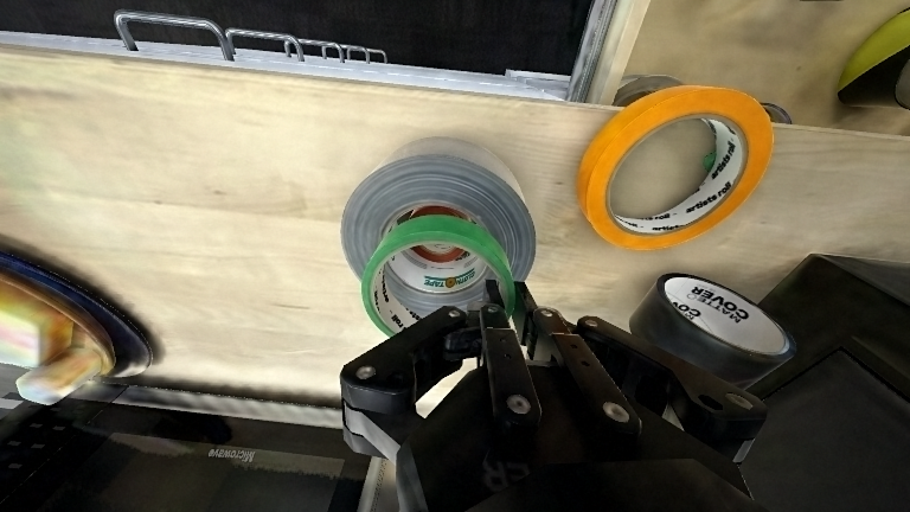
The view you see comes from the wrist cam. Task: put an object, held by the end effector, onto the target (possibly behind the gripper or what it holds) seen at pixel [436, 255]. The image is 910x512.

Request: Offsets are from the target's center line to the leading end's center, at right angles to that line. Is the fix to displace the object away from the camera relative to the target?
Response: No
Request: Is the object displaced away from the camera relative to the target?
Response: Yes
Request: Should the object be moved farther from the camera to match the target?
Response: No
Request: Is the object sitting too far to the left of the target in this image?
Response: No
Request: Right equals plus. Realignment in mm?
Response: -5.9 mm
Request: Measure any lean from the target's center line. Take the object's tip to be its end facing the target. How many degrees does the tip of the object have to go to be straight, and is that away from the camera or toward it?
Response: 6°, toward the camera
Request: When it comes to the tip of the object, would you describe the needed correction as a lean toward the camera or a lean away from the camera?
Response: Toward
